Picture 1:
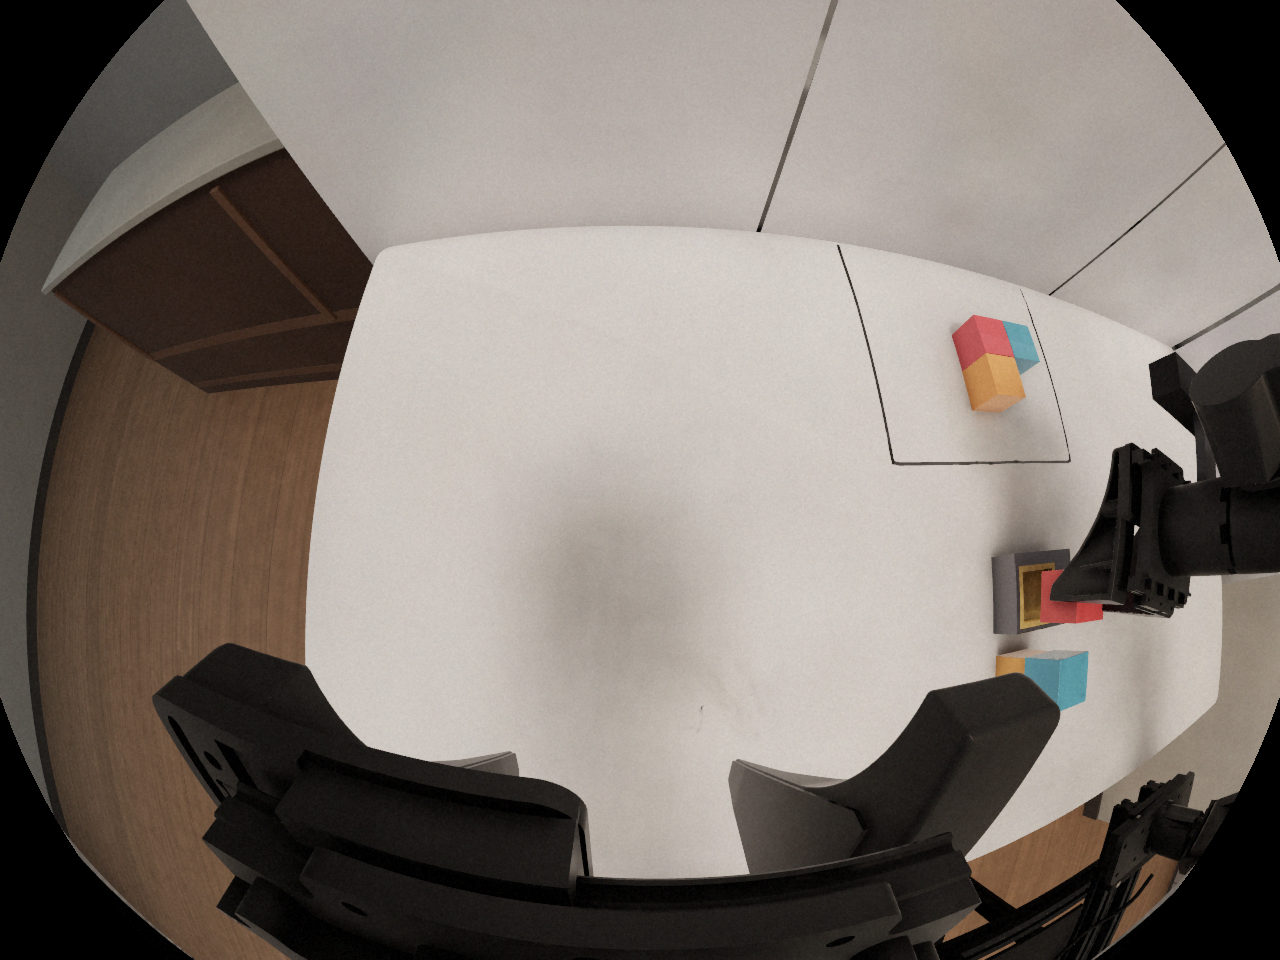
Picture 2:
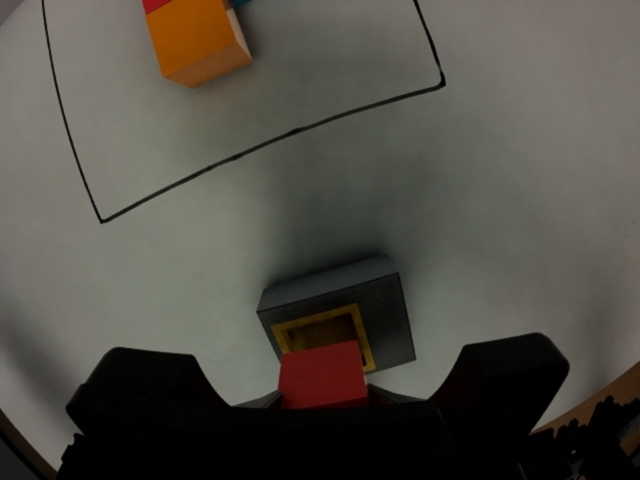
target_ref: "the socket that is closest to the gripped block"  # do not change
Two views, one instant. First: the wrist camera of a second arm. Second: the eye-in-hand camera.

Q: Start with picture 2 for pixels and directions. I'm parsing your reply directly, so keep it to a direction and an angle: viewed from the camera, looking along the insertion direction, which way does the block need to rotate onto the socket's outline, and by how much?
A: counterclockwise 3°

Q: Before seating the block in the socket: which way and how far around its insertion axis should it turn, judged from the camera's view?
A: counterclockwise 3°

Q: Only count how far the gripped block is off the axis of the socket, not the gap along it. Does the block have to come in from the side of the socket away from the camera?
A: Yes

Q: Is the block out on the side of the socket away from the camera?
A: Yes

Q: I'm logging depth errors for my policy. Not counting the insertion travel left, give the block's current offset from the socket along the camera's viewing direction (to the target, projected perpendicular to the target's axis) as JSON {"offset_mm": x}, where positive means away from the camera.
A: {"offset_mm": 2}
